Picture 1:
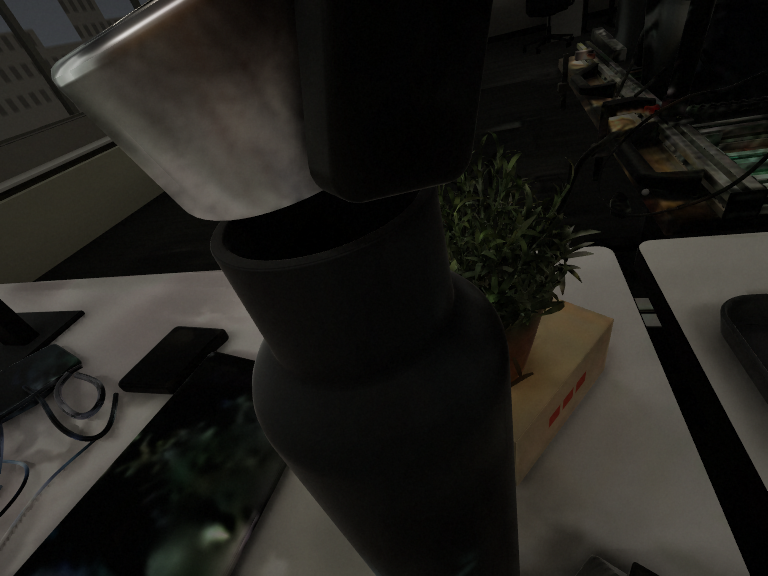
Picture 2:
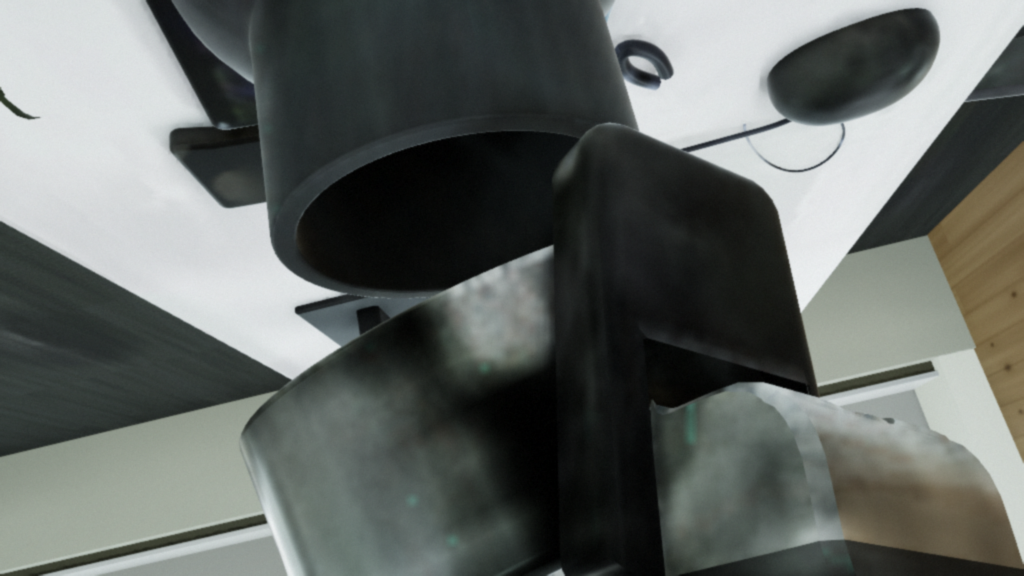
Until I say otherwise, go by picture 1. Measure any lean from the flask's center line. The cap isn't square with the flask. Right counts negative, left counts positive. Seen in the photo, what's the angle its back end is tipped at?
12°
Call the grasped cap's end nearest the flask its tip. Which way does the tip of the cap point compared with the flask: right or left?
Right
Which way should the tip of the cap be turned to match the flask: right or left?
Left
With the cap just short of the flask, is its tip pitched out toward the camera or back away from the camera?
Back away from the camera
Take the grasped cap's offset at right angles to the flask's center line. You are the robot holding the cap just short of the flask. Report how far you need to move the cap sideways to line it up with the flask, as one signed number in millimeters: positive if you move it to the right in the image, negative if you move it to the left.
-4 mm
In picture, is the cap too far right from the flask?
Yes
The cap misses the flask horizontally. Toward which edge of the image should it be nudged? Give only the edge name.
left
